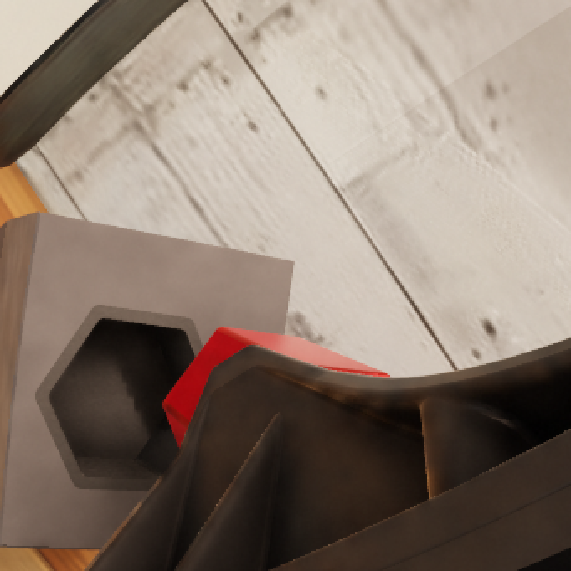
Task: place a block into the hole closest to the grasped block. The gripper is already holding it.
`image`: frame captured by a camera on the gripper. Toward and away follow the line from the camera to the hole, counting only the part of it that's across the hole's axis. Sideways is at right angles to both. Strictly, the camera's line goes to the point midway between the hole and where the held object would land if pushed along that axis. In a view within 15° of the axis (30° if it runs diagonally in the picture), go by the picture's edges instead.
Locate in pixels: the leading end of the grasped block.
(245, 407)
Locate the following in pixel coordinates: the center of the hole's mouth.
(134, 401)
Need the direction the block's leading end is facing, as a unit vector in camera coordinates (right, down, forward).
[-0.47, -0.11, 0.87]
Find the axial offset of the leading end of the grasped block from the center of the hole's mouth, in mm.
25 mm
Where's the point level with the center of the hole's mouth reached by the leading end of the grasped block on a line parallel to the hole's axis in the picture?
(201, 392)
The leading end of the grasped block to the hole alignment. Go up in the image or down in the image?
down
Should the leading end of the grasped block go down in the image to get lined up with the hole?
yes
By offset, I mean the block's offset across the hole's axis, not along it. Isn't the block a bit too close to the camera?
No
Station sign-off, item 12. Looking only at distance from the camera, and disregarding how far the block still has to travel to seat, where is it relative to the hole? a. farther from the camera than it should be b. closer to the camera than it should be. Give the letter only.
a
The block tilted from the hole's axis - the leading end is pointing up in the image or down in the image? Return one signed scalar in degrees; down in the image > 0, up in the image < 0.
-8
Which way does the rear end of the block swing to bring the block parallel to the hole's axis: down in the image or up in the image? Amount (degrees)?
up, 8°
